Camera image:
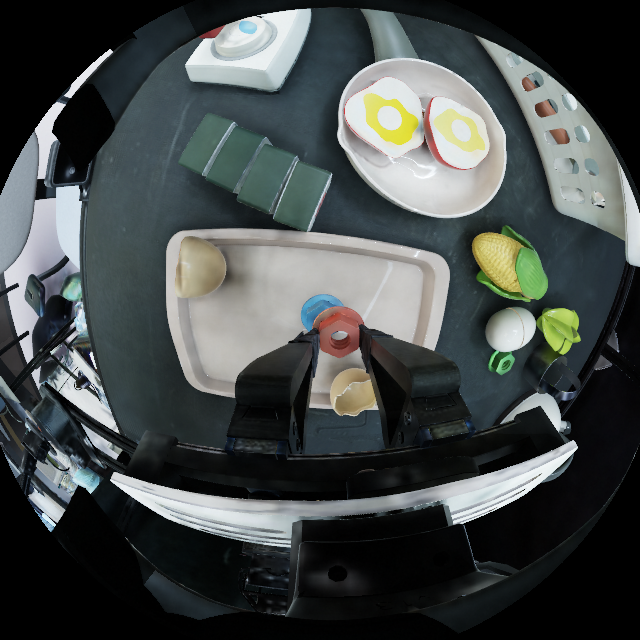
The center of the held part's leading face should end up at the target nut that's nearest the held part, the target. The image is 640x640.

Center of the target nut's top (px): [323, 322]
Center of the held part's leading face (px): [338, 330]
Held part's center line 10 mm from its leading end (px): [339, 337]
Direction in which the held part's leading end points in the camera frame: [0.02, -0.44, 0.90]
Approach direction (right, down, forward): [0.00, -0.41, 0.91]
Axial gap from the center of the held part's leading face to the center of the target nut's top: 15 mm
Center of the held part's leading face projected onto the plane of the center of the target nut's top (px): [337, 320]

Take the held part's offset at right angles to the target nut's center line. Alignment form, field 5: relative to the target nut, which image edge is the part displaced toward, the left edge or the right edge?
Right edge

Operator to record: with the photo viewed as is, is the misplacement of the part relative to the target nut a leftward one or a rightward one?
Rightward
